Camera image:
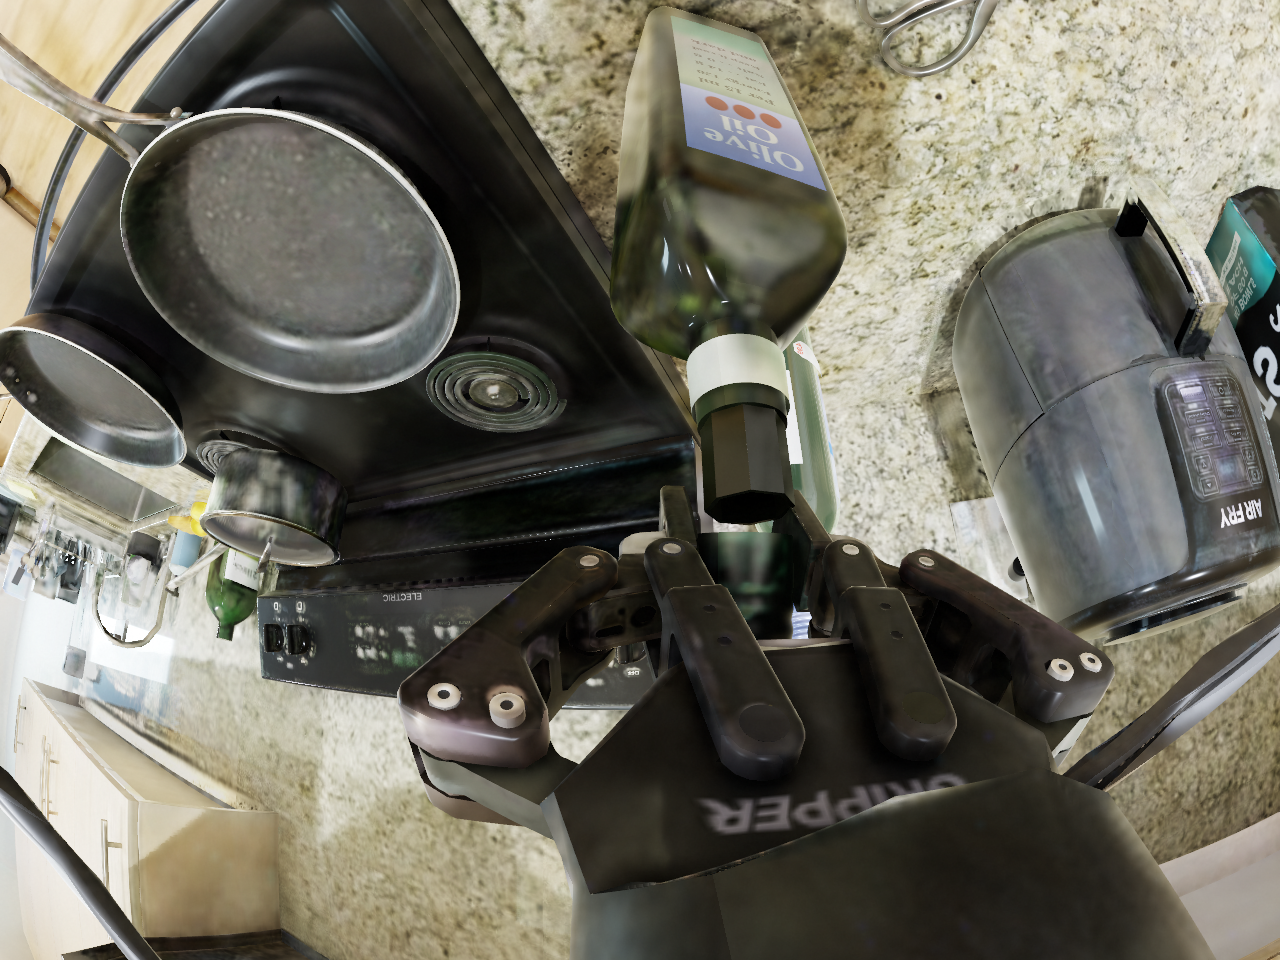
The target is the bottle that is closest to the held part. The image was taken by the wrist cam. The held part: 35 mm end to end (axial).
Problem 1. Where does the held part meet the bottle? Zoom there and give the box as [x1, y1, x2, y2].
[650, 430, 840, 620]
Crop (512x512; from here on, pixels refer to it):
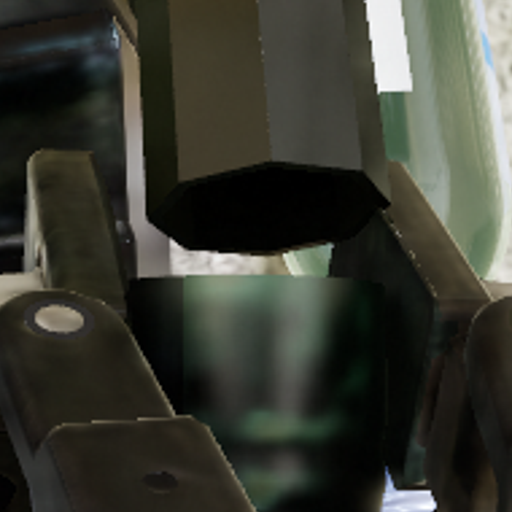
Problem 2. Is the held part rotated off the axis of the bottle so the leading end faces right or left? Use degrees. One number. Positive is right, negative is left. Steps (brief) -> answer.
Leading end at [239, 289]
10 mm back along its center line: [238, 385]
If it were straight, that would be at [244, 381]
The difference has a component of 6.6 px left
At about 9.74 px/mm, that's 6.6 / 9.74 = 0.7 mm
Its back end leans asin(0.7 / 10) = 4° that way, so its leading end points right
So: 4
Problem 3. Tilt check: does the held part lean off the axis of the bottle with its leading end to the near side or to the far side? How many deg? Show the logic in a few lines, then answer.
If it were straight, the held part would be seen about 70° from end-on
It's seen about 84° from end-on
Its back end leans 84 - 70 = 14° to the far side, so its leading end points to the near side
So: 14° to the near side
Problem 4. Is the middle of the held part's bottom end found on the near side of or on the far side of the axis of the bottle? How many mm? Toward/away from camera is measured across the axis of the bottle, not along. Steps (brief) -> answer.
Leading end at [239, 289], bottle at [268, 212]
Gap along the axis ≈ 6.8 mm
Pushed straight on, it lands at [235, 228]
Its miss has a component of 13.4 px to the far side
Scale that way ≈ 3.65 px/mm
Offset = 13.4 / 3.65 = 3.7 mm
So: 3.7 mm to the far side
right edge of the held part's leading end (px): [386, 288]
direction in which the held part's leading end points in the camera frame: [0.03, -0.98, 0.20]
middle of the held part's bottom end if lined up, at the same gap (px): [273, 274]
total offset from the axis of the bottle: 5.1 mm
